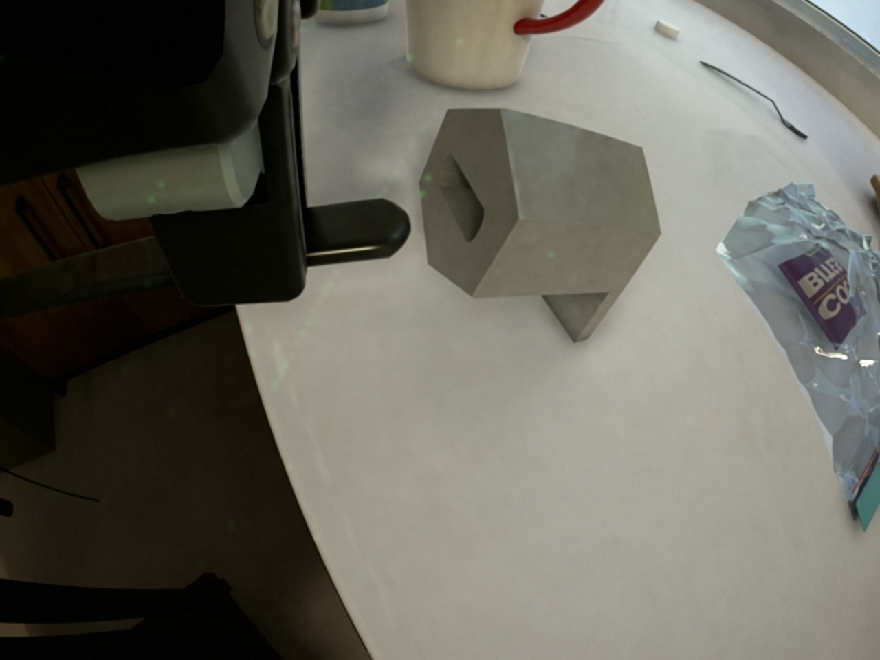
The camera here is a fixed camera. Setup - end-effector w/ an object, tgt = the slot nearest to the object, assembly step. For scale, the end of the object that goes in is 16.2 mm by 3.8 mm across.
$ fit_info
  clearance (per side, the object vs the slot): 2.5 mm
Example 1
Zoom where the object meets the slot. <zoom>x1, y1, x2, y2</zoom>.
<zoom>270, 100, 550, 380</zoom>
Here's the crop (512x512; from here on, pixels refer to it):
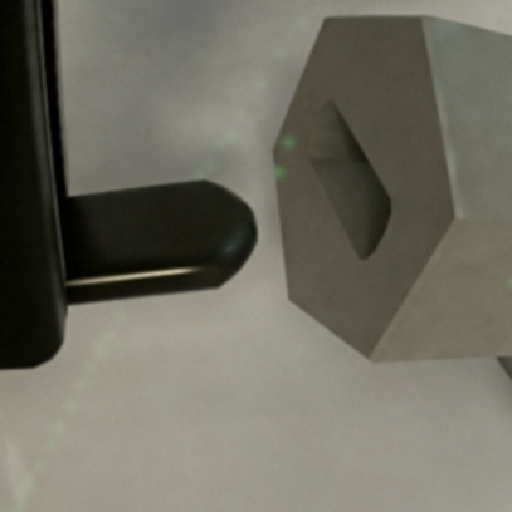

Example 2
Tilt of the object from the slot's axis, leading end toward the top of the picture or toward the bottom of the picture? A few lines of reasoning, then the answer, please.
Leading end at (256, 226)
10 mm back along its center line: (153, 236)
If it were straight, that would be at (156, 225)
The difference has a component of 12.7 px toward the bottom of the picture
At about 10.54 px/mm, that's 12.7 / 10.54 = 1.2 mm
Its tail end leans asin(1.2 / 10) = 7° that way, so its leading end points toward the top of the picture
=> Up

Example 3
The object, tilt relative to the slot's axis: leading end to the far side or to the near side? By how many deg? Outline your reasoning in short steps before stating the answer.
If it were straight, the object would be seen about 67° from end-on
It's seen about 86° from end-on
Its tail end leans 86 - 67 = 19° to the far side, so its leading end points to the near side
=> Near side, 19 deg

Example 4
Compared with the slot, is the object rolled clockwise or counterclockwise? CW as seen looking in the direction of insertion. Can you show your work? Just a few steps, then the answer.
Across its leading end, its midline runs from (255, 209) to (257, 242)
Matched to the slot, that would run from (256, 211) to (256, 240)
So it's rolled about 11° counterclockwise
=> Counterclockwise

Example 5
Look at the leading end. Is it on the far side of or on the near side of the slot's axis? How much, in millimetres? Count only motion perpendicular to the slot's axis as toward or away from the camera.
Near side, 7.1 mm

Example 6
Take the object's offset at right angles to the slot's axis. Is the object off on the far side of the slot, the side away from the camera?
No

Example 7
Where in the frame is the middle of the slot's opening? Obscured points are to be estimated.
(345, 175)

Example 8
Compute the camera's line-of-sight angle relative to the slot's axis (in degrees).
61 deg

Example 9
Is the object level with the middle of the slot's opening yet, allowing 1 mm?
No

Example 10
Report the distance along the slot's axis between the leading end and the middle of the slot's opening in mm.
13.4 mm

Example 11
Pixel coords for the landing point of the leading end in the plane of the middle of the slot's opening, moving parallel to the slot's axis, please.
(375, 229)
